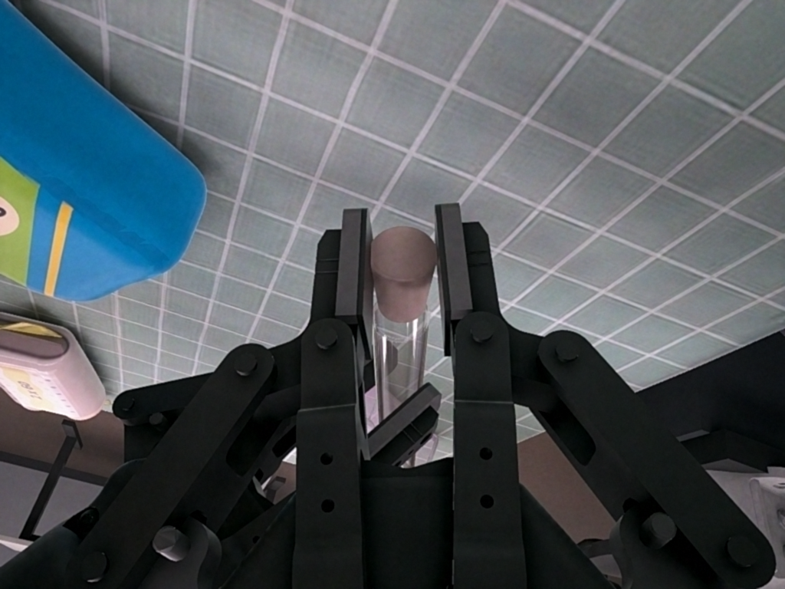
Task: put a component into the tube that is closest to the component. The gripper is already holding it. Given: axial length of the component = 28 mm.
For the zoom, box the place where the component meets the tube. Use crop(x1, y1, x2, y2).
crop(320, 230, 480, 390)
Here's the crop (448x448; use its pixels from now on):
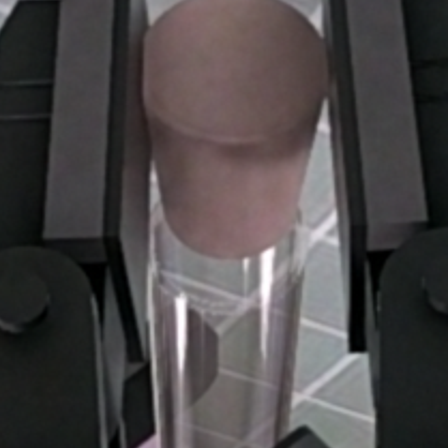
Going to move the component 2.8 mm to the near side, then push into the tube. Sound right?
Yes. It's already straight, so go ahead.
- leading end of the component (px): x=229, y=204
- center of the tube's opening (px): x=226, y=236
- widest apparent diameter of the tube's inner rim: 146 px
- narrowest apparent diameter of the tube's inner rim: 126 px
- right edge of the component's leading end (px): x=297, y=205
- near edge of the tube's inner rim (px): x=225, y=301
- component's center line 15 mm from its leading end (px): x=231, y=131
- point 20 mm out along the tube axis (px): x=227, y=142
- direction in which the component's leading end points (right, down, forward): [0.00, 0.53, 0.85]
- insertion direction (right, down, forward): [0.00, 0.52, 0.85]
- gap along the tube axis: 2.5 mm
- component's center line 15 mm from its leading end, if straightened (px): x=230, y=133
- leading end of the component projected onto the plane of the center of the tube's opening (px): x=229, y=215
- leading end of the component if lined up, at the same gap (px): x=226, y=225
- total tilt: 1 degree
